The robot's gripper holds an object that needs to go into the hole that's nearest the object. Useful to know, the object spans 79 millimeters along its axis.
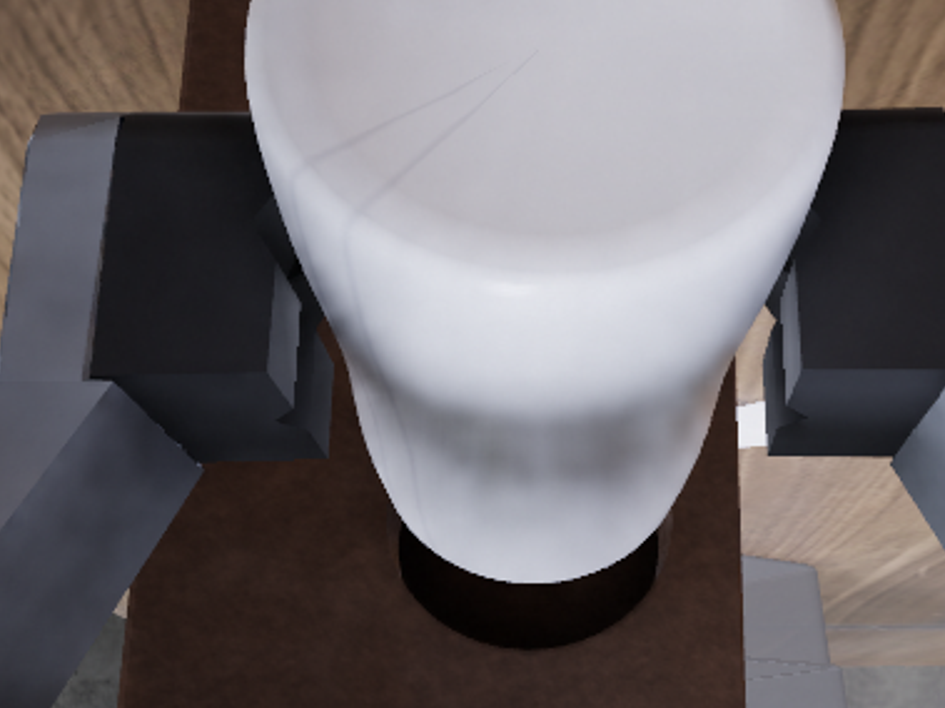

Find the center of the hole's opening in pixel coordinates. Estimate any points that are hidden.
(530, 516)

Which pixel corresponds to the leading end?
(533, 448)

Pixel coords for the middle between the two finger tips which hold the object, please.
(544, 135)

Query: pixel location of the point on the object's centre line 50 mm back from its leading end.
(540, 257)

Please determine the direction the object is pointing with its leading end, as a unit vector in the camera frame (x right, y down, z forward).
[-0.07, 0.32, 0.95]

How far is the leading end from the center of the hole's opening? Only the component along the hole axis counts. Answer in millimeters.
Unclear when looking along the axis: roughly 4 to 21 mm. A side view would help.

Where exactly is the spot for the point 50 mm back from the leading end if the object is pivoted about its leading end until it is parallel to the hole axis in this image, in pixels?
(541, 265)

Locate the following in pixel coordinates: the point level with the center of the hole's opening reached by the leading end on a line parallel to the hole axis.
(532, 487)

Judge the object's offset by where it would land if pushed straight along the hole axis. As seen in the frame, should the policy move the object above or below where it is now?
Below

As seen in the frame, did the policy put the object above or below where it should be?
Above

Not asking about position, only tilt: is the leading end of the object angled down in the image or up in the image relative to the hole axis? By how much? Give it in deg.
Down, 1°

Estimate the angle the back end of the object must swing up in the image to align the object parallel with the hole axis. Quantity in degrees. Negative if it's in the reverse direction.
-1
